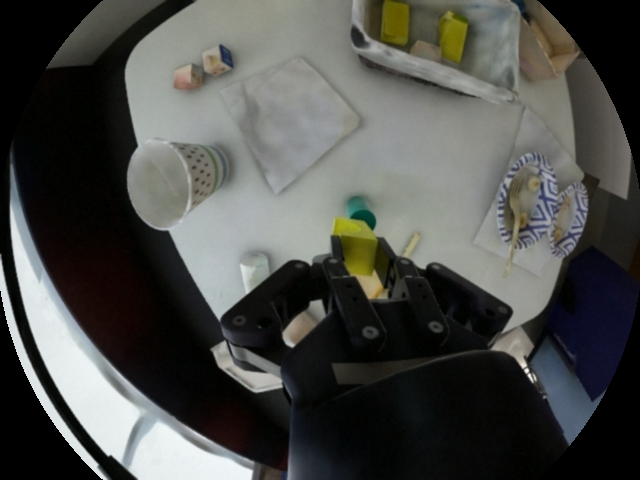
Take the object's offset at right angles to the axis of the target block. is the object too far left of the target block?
yes

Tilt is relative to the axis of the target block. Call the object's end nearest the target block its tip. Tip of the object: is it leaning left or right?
Left.

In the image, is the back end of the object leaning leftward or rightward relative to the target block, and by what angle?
Rightward, 5°

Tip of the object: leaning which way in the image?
Left

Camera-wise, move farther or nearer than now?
Nearer

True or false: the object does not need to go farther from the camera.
True

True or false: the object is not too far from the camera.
False

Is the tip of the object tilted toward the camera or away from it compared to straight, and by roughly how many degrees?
Away from the camera, 5°

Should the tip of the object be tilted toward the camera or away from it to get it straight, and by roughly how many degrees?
Toward the camera, 5°

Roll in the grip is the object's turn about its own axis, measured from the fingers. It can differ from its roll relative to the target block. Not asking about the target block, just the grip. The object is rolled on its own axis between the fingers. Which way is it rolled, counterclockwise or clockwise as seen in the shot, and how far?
Clockwise, 6°

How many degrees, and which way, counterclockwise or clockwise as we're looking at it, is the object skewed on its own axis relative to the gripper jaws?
6 degrees clockwise

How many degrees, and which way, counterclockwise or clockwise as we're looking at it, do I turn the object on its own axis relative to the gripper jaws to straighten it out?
6 degrees counterclockwise
